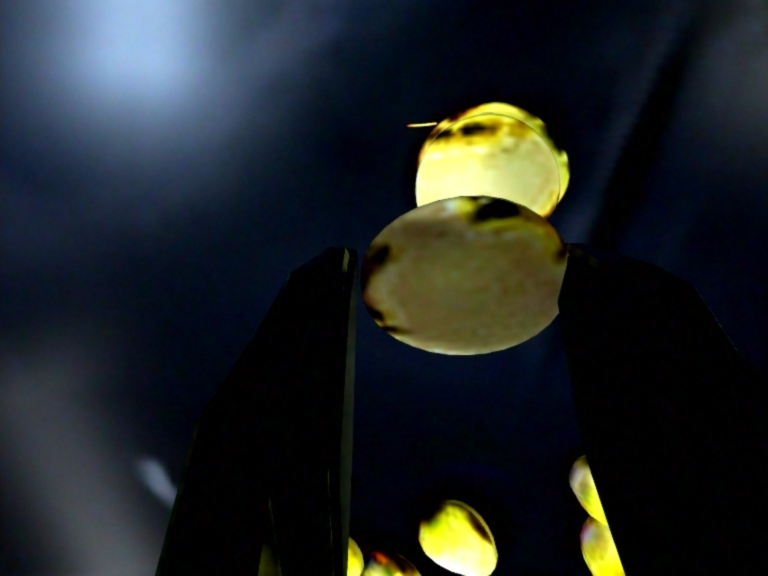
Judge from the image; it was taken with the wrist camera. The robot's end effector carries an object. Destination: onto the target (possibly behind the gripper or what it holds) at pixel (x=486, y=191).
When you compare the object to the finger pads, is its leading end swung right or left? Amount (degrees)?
right, 5°

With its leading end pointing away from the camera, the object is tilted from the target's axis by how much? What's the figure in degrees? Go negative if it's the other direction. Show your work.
If it were straight, the object would be seen about 28° from end-on
It's seen about 40° from end-on
Its tail end leans 40 - 28 = 12° away from the camera, so its leading end points toward the camera
So: -12

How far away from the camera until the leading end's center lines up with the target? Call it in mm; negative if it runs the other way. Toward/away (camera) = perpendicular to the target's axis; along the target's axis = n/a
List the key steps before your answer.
Leading end at (466, 276), target at (486, 191)
Gap along the axis ≈ 53.0 mm
Pushed straight on, it lands at (462, 170)
Its miss has a component of 23.1 px toward the camera
Scale that way ≈ 4.03 px/mm
Offset = 23.1 / 4.03 = 5.7 mm
So: +5.7

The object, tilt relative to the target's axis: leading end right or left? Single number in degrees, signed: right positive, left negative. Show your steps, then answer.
Leading end at (466, 276)
10 mm back along its center line: (466, 317)
If it were straight, that would be at (467, 307)
The difference has a component of 1.9 px left
At about 6.61 px/mm, that's 1.9 / 6.61 = 0.3 mm
Its tail end leans asin(0.3 / 10) = 2° that way, so its leading end points right
So: +2

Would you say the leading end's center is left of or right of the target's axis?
left

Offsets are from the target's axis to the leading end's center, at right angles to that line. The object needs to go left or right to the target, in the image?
Right

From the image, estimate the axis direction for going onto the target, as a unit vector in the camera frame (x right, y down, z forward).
[0.09, -0.48, 0.87]

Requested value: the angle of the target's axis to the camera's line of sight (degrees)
21°

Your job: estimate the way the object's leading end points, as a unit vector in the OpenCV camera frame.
[0.09, -0.65, 0.75]
